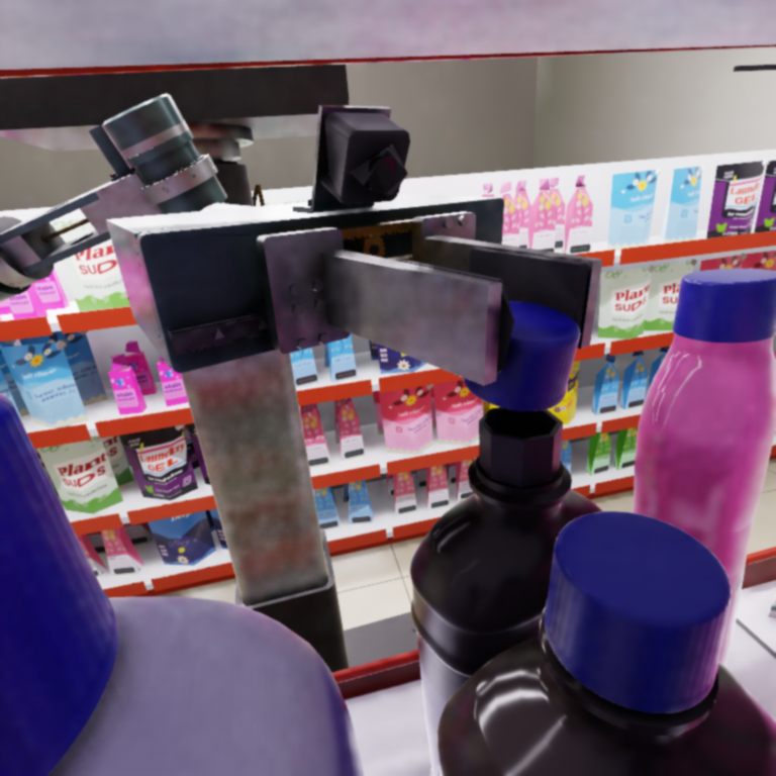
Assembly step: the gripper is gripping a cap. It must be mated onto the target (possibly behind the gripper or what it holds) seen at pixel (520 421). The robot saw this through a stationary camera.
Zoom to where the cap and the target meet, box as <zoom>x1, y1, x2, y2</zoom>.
<zoom>410, 300, 620, 510</zoom>
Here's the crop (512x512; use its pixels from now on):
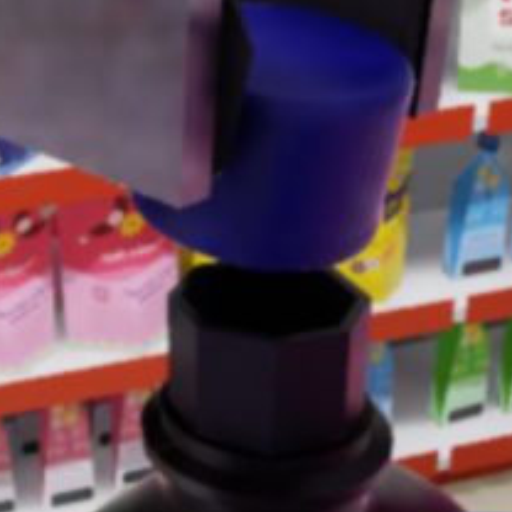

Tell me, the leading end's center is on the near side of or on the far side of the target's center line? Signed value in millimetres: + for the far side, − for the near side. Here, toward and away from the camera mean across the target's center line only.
1.7

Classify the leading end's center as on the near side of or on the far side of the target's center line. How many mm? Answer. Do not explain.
far side, 1.7 mm

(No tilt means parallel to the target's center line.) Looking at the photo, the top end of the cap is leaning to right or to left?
right

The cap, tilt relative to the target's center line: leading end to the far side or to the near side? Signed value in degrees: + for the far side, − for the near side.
8

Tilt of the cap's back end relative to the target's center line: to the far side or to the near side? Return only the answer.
near side

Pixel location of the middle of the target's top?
(268, 296)

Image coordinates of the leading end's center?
(249, 199)

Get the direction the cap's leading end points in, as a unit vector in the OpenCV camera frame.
[-0.05, 0.83, 0.55]

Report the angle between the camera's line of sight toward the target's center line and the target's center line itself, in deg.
63 degrees

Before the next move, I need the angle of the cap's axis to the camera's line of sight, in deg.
60 degrees

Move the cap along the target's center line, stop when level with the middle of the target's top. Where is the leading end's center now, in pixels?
(247, 288)
